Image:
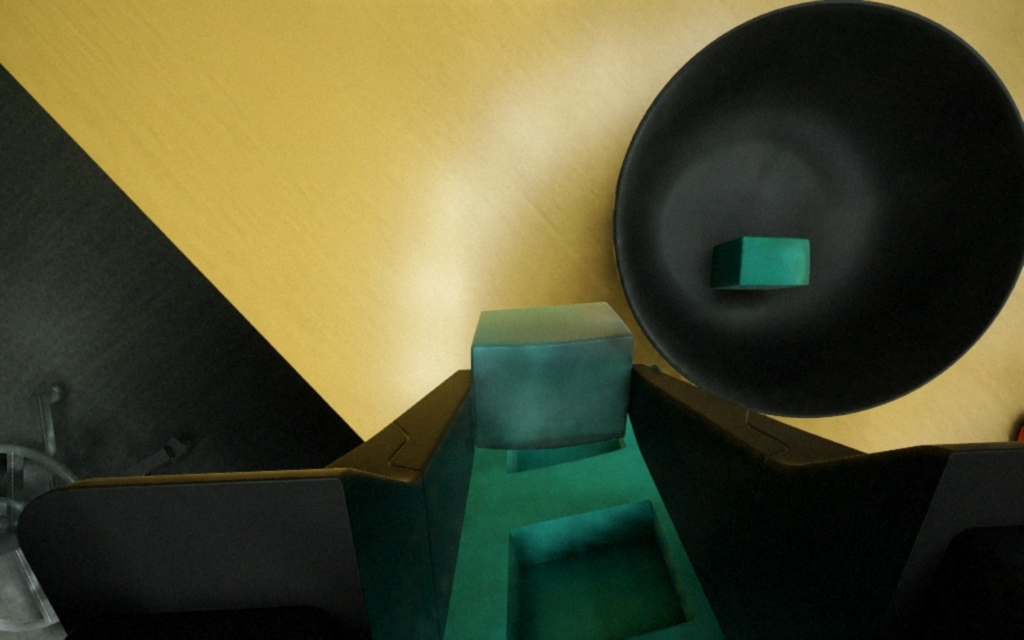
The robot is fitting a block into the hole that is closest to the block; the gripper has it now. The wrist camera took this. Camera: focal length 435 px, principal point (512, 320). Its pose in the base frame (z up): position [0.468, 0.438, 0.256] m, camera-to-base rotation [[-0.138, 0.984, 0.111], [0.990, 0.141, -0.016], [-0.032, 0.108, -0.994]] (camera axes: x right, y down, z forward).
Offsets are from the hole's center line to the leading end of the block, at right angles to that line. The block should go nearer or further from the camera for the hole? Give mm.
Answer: Nearer, 22.0 mm.
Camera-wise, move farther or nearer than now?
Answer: Nearer
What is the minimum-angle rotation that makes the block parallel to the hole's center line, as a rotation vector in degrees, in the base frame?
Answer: [2, 3, 11]
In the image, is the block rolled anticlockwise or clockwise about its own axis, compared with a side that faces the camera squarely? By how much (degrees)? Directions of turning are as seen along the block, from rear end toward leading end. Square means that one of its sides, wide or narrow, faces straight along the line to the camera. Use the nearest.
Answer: 5 deg anticlockwise
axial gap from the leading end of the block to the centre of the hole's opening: 3.54 cm
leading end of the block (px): (546, 417)
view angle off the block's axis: 59 deg
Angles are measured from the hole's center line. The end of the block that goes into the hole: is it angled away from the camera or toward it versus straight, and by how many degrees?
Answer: Toward the camera, 2°
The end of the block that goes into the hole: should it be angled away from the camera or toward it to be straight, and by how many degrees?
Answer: Away from the camera, 2°
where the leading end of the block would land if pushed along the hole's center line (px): (569, 508)
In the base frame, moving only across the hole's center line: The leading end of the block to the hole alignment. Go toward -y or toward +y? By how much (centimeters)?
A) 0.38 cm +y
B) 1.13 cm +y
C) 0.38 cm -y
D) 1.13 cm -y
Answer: A
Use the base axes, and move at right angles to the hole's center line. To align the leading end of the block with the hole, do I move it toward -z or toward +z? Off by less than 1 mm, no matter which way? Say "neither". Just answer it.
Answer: +z
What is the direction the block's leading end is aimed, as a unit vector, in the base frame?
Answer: [0.96, 0.16, -0.21]
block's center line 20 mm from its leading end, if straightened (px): (531, 357)
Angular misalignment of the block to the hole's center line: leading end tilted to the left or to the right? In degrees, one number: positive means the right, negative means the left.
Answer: -12
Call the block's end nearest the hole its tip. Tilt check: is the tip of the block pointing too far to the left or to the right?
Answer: left
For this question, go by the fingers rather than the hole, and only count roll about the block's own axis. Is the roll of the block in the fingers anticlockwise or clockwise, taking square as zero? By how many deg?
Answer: 1 deg clockwise
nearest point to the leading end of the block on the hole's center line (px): (562, 466)
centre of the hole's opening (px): (588, 568)
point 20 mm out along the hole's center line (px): (574, 513)
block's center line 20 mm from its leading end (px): (545, 354)
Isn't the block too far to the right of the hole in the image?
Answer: No
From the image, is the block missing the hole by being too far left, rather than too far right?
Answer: Yes
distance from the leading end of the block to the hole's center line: 2.21 cm
